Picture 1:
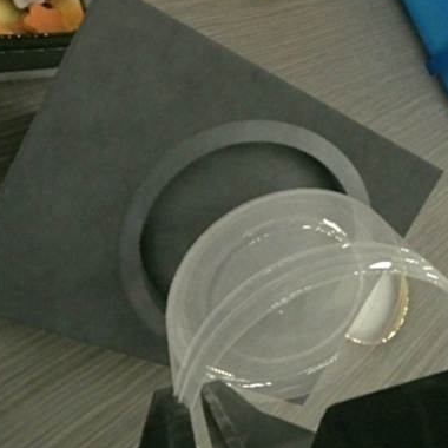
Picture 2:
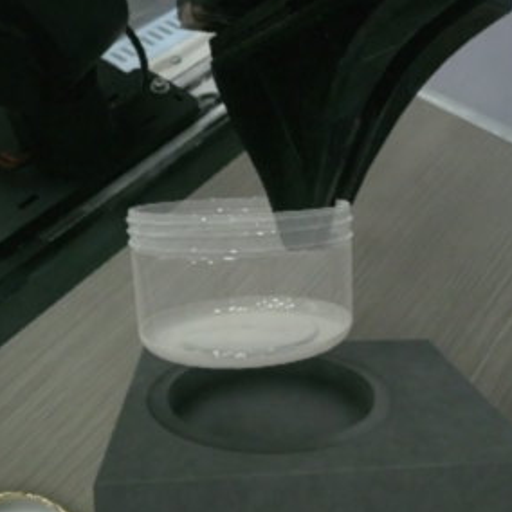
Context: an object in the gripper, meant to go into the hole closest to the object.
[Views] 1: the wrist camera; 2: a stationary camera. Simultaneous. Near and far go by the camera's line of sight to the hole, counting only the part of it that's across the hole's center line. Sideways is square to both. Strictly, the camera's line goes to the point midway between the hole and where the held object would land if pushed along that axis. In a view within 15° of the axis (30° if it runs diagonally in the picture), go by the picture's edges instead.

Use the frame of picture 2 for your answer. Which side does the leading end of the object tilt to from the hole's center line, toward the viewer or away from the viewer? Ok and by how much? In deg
Toward, 3 degrees
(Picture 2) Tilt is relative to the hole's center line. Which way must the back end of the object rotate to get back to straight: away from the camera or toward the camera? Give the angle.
Toward the camera, 3°
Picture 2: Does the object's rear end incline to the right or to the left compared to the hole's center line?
Left
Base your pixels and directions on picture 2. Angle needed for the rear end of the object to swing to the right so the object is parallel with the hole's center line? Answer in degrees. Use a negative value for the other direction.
4
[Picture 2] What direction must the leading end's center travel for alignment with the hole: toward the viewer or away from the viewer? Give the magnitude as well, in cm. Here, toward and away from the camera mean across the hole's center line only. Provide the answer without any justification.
Toward, 0.17 cm
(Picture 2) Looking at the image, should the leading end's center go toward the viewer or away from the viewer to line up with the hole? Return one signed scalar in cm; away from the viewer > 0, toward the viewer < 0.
-0.17
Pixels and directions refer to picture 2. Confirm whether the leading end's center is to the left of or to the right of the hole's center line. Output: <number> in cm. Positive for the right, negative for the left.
-0.99
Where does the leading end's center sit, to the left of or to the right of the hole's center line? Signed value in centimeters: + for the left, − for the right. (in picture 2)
0.99
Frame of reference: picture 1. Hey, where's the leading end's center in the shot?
(286, 291)
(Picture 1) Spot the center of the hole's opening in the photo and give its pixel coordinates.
(253, 247)
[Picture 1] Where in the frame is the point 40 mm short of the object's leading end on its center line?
(328, 375)
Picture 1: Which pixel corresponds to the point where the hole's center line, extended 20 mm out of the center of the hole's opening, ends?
(264, 273)
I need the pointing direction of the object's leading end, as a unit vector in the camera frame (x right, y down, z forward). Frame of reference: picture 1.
[-0.29, -0.34, 0.89]
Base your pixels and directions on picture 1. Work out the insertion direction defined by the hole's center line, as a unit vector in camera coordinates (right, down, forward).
[-0.26, -0.27, 0.93]
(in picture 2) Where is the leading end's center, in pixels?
(249, 337)
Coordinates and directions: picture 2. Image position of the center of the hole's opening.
(273, 389)
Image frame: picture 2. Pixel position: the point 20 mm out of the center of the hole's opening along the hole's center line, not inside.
(274, 343)
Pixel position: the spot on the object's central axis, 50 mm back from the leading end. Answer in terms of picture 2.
(242, 210)
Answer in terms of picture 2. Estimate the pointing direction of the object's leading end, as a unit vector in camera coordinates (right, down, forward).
[0.02, 0.97, 0.23]
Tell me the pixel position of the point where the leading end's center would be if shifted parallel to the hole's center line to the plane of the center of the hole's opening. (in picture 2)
(248, 388)
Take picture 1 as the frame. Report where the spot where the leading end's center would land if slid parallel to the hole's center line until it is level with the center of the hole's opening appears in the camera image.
(271, 261)
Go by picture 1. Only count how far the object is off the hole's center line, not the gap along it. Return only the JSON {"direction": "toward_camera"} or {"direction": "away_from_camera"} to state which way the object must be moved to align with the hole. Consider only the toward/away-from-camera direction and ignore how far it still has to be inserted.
{"direction": "toward_camera"}
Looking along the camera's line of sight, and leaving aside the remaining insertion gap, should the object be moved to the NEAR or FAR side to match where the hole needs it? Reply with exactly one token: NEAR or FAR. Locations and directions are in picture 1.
NEAR
